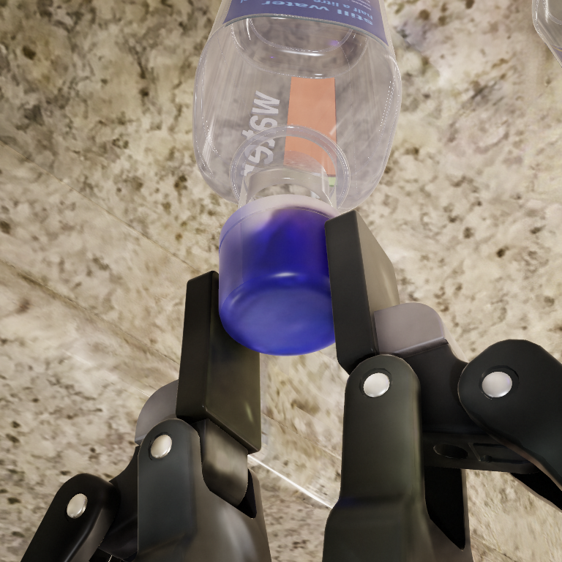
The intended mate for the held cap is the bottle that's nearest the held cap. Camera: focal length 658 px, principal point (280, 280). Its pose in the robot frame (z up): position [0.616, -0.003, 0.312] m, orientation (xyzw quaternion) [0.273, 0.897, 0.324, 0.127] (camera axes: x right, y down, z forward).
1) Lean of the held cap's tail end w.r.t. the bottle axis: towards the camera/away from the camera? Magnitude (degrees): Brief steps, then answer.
If it were straight, the held cap would be seen about 37° from end-on
It's seen about 46° from end-on
Its tail end leans 46 - 37 = 9° away from the camera, so its leading end points towards the camera
Answer: 9° away
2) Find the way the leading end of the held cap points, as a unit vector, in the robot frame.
[-0.02, -0.18, -0.98]
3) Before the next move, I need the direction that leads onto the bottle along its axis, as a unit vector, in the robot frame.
[0.00, 0.00, -1.00]
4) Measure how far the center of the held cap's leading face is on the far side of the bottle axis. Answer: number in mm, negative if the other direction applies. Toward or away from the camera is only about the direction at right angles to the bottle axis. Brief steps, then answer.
Leading end at (285, 242), bottle at (286, 220)
Gap along the axis ≈ 13.0 mm
Pushed straight on, it lands at (287, 210)
Its miss has a component of 9.7 px towards the camera
Scale that way ≈ 3.29 px/mm
Offset = 9.7 / 3.29 = 2.9 mm
Answer: -2.9
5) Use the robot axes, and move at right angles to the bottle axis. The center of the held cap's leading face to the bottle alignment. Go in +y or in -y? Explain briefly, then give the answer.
Move right ≈ -0.1 mm, along [-0.79, 0.62, 0.00]
Move away from the camera ≈ 2.9 mm, along [0.62, 0.79, 0.00]
y: -0.1 × 0.62 + 2.9 × 0.79 = 2.2 mm
Answer: +y
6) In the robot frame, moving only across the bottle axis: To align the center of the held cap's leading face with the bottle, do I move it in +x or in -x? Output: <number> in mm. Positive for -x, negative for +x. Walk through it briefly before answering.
Move right ≈ -0.1 mm, along [-0.79, 0.62, 0.00]
Move away from the camera ≈ 2.9 mm, along [0.62, 0.79, 0.00]
x: -0.1 × -0.79 + 2.9 × 0.62 = 1.9 mm
Answer: -1.9
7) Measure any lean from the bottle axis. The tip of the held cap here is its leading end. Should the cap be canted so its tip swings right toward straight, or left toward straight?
Right
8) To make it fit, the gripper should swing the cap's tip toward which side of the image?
Right
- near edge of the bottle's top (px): (289, 176)
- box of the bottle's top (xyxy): [237, 177, 335, 259]
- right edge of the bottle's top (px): (337, 224)
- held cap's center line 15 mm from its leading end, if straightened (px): (281, 284)
